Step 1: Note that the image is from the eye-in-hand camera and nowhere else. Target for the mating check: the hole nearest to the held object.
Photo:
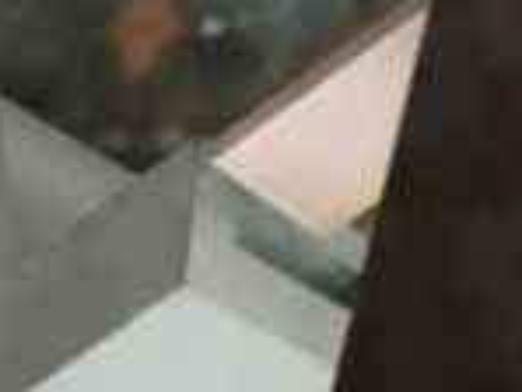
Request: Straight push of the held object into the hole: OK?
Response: No. Shift the held object 0.7 cm down in the image and 0.5 cm away from the camera. Then slide it straight in.

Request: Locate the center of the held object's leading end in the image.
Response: (268, 191)

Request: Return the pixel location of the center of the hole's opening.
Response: (300, 260)

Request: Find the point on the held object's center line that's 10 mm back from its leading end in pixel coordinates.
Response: (349, 134)

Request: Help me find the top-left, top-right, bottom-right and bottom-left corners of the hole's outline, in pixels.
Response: (237, 199), (361, 274), (362, 318), (233, 245)

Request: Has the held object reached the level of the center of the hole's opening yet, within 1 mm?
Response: no

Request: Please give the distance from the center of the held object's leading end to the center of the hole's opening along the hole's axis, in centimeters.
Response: 0.4

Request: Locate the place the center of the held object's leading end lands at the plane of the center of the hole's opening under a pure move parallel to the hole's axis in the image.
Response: (239, 211)

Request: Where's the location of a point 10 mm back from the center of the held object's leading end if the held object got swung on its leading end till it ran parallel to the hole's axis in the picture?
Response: (348, 136)
